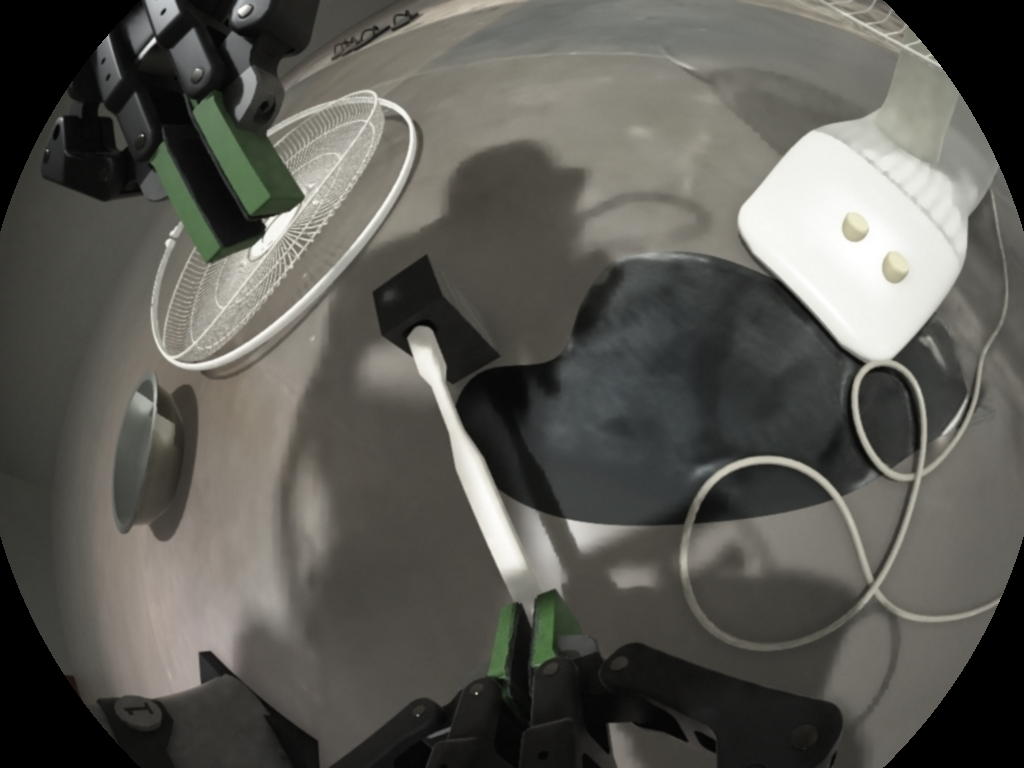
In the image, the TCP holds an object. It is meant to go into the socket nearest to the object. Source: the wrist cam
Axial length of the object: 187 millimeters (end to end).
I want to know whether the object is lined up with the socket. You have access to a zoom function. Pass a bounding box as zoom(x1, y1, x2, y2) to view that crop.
zoom(350, 270, 490, 410)
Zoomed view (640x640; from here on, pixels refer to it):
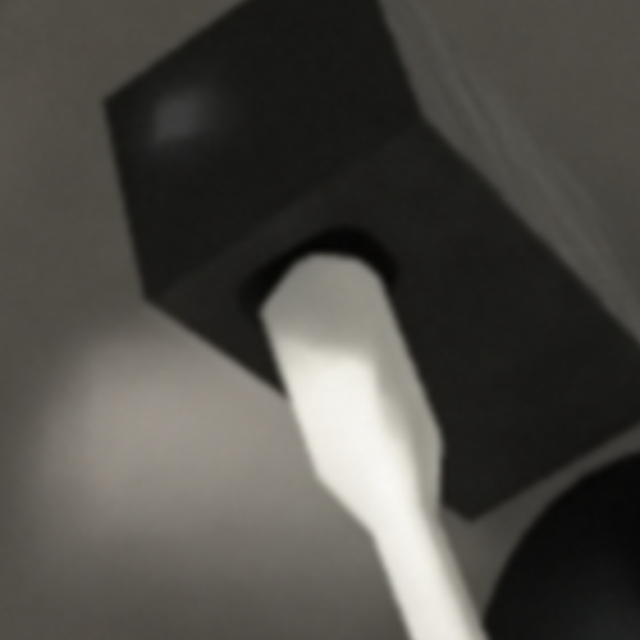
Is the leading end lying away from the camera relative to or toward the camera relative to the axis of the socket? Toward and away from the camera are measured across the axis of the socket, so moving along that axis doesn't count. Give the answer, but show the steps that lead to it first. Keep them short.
Leading end at x=311, y=270, socket at x=318, y=285
Gap along the axis ≈ 2.3 mm
Pushed straight in, it lands at x=306, y=254
Its miss has a component of 33.5 px toward the camera
Scale that way ≈ 5.96 px/mm
Offset = 33.5 / 5.96 = 5.6 mm
Final answer: toward
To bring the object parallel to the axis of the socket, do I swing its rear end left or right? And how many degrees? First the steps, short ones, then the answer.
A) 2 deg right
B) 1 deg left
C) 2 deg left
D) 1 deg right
Leading end at x=311, y=270
30 mm back along its center line: x=397, y=506
If it were straight, that would be at x=384, y=500
The difference has a component of 10.9 px right
At about 10.36 px/mm, that's 10.9 / 10.36 = 1.1 mm
Its rear end leans asin(1.1 / 30) = 2° that way, so its leading end points left
Final answer: C
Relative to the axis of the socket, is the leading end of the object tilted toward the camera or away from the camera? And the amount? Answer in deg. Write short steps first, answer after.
If it were straight, the object would be seen about 50° from end-on
It's seen about 54° from end-on
Its rear end leans 54 - 50 = 4° away from the camera, so its leading end points toward the camera
Final answer: 4 deg toward
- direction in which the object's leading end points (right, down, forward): [-0.40, -0.83, 0.38]
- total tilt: 4 deg
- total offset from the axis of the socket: 5.6 mm
